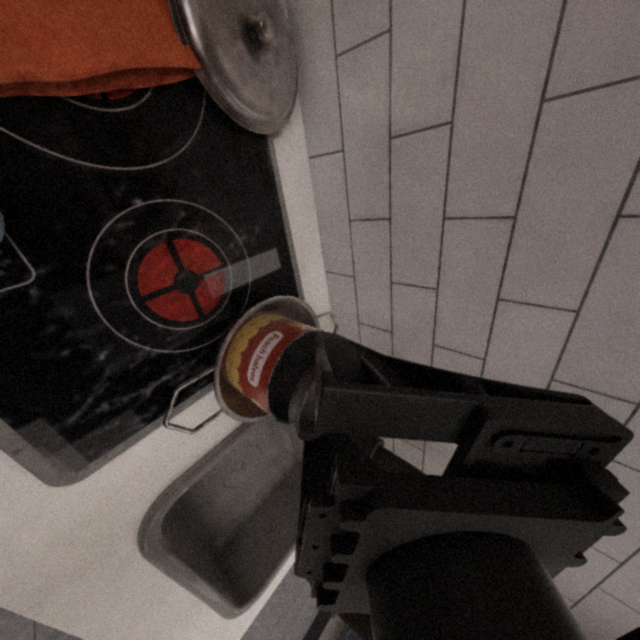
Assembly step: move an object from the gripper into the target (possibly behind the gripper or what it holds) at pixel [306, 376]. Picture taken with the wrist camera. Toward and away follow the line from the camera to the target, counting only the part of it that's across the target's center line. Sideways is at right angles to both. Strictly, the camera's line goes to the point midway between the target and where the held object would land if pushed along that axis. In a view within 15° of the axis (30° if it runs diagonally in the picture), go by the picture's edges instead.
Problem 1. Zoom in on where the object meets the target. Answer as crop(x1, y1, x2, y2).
crop(220, 270, 420, 470)
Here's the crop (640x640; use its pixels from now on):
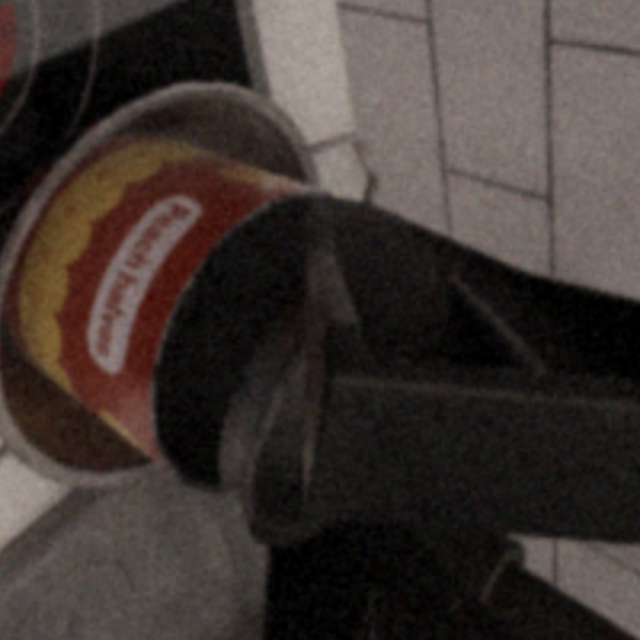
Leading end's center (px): (328, 373)
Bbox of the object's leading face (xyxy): [216, 237, 417, 508]
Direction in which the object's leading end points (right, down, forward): [-0.74, -0.37, 0.56]
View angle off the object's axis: 64°
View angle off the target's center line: 53°
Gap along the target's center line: 10.5 mm
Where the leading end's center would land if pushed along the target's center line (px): (291, 353)

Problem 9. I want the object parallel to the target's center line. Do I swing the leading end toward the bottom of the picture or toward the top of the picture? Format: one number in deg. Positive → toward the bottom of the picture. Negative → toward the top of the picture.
5

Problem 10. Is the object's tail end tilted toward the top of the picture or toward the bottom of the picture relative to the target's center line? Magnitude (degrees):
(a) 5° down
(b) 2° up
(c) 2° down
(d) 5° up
a

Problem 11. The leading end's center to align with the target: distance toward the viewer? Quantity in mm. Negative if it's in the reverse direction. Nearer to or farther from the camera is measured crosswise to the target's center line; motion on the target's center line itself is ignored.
7.1

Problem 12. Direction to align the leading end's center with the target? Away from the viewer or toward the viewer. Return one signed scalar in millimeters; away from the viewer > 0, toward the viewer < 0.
-7.1

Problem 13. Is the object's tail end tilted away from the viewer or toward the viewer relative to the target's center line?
Away

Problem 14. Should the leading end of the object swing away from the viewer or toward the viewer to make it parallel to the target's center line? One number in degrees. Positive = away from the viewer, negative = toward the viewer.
7
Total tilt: 9°
